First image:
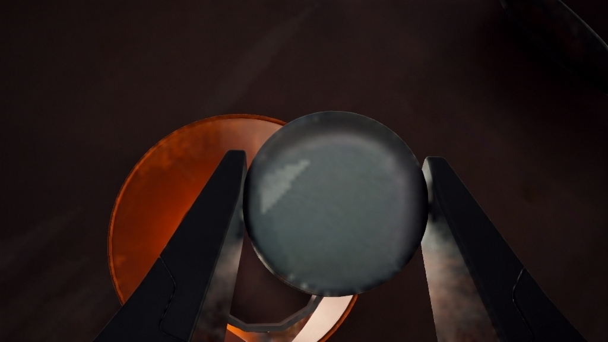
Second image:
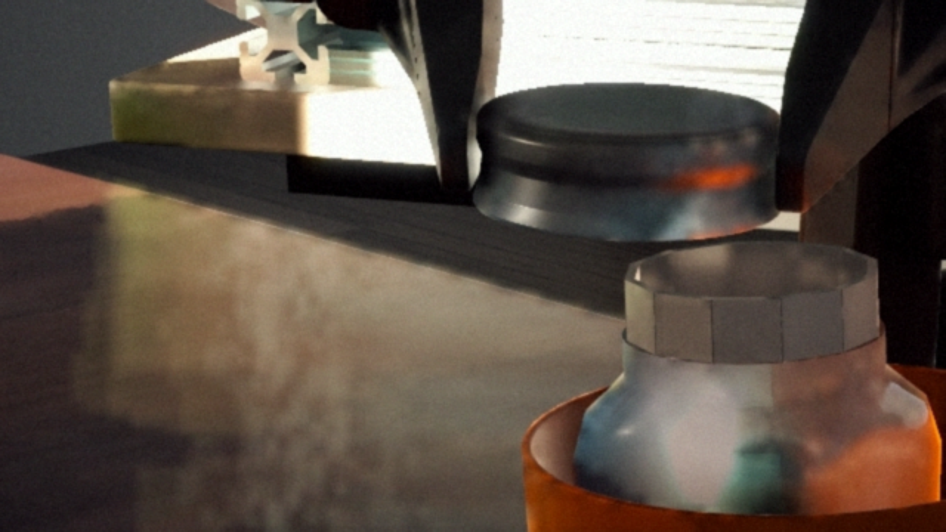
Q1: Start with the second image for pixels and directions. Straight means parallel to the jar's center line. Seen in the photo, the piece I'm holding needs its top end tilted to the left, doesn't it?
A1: Yes
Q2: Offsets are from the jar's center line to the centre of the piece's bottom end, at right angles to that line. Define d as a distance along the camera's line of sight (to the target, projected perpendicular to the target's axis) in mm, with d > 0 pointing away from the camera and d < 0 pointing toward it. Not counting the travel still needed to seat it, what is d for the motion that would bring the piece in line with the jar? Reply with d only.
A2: 11.1
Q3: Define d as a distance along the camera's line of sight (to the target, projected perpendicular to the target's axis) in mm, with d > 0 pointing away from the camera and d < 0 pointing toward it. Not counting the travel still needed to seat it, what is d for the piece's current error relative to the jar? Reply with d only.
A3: -11.1
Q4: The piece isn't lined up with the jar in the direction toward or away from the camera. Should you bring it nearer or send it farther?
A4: Farther
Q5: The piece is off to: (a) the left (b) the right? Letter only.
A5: a
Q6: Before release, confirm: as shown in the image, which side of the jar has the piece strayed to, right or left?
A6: Left
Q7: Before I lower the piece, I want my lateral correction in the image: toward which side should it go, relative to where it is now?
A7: The right.
